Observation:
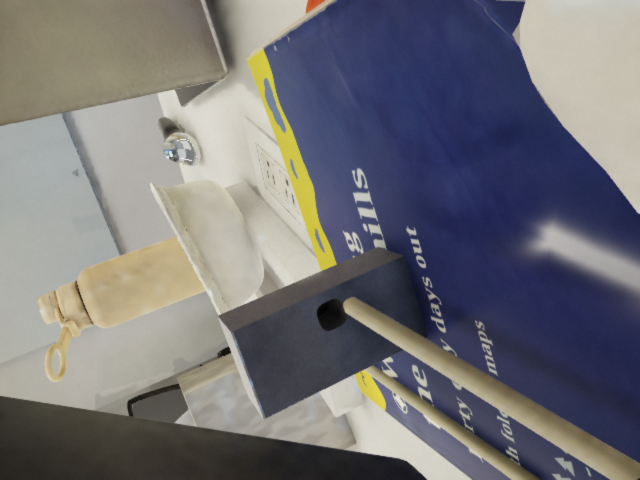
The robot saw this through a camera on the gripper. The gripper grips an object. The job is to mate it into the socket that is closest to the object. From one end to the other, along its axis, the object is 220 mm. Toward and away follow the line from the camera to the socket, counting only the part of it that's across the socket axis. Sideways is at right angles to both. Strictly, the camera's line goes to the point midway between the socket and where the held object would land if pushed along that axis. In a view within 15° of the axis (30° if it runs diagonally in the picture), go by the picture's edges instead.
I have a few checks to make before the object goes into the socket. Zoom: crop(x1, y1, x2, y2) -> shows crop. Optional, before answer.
crop(260, 240, 370, 350)
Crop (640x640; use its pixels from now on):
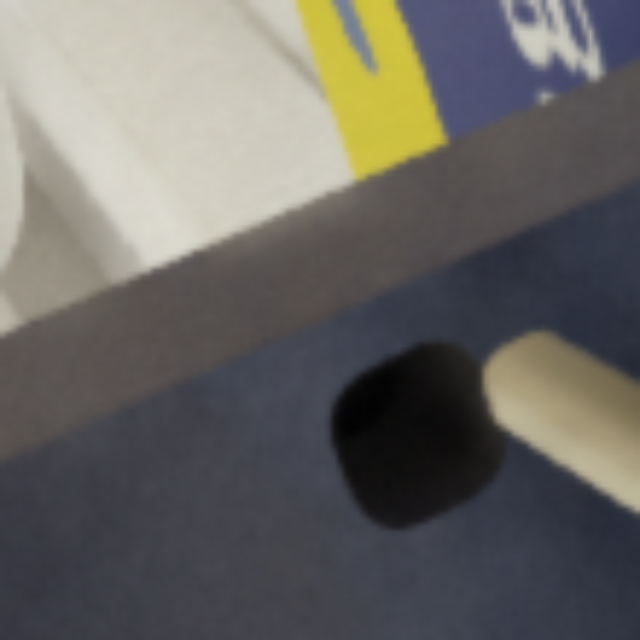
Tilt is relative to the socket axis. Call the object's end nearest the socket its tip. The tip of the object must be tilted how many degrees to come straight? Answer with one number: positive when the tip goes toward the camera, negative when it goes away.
-6°
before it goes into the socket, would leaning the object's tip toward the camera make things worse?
yes
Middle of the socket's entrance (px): (419, 435)
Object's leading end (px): (526, 379)
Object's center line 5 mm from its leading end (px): (570, 405)
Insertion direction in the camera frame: [-0.36, -0.12, 0.92]
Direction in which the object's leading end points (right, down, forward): [-0.43, -0.19, 0.88]
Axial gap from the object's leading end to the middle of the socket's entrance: 8.2 mm
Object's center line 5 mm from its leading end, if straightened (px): (564, 399)
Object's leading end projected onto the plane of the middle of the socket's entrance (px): (468, 347)
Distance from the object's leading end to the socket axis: 5.8 mm
